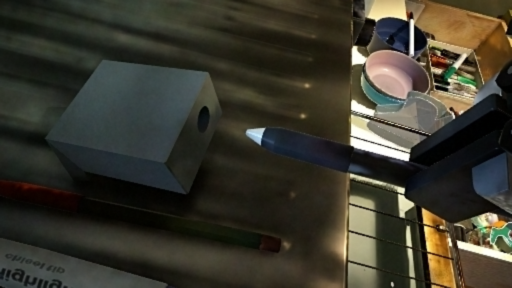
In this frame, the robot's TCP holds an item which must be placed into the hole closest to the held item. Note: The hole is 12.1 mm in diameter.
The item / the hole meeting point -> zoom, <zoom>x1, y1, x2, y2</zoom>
<zoom>170, 50, 340, 220</zoom>
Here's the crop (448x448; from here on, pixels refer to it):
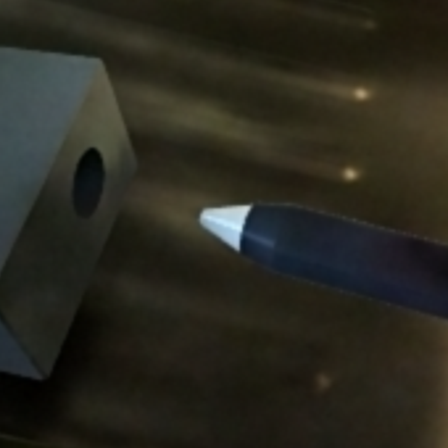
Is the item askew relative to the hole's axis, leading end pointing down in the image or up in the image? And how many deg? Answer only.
Up, 5 degrees
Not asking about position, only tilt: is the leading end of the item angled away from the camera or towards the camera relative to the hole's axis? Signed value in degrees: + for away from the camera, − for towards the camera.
+1
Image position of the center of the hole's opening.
(89, 183)
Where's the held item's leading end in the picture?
(202, 216)
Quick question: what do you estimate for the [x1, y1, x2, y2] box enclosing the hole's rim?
[72, 147, 104, 219]
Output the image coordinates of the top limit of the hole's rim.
(94, 147)
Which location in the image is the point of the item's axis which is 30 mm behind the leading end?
(384, 265)
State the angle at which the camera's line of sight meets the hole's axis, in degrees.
66 degrees
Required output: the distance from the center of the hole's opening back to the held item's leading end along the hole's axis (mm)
20.1 mm
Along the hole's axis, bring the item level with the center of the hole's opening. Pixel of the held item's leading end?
(88, 198)
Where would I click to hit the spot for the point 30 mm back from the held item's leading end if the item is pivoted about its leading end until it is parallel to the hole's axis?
(388, 247)
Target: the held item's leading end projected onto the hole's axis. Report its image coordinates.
(203, 202)
